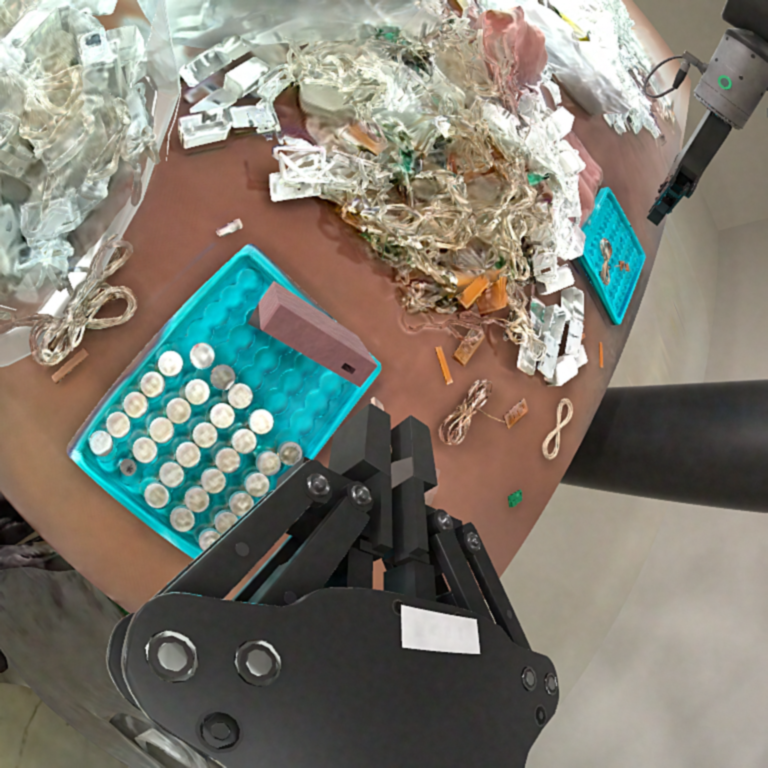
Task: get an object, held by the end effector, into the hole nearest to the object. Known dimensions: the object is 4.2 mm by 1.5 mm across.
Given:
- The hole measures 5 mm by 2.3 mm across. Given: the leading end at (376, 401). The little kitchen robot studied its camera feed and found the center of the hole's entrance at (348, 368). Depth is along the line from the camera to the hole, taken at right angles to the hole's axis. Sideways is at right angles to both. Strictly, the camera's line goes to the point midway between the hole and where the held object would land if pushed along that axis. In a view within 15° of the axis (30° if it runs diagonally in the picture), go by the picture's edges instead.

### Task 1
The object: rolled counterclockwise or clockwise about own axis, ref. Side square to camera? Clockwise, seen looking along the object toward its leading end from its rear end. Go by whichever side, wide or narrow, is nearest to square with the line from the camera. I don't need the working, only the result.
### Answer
counterclockwise
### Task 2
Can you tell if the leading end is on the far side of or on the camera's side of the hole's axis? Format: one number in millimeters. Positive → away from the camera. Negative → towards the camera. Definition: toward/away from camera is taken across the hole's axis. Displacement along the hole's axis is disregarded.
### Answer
+3
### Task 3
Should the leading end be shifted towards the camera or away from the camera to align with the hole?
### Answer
towards
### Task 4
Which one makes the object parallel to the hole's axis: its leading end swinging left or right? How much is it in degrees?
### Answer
Hard to tell from this view: probably between 34° left and 2° right. I'd look again from closer, or from another side.
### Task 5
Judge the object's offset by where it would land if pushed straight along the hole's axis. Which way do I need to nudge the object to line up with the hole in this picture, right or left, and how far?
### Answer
Left, 3 mm
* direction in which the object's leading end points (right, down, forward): [-0.12, -0.53, 0.84]
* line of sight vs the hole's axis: 31°
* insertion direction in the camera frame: [-0.32, -0.49, 0.81]
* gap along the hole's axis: 20 mm
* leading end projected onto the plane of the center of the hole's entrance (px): (359, 370)
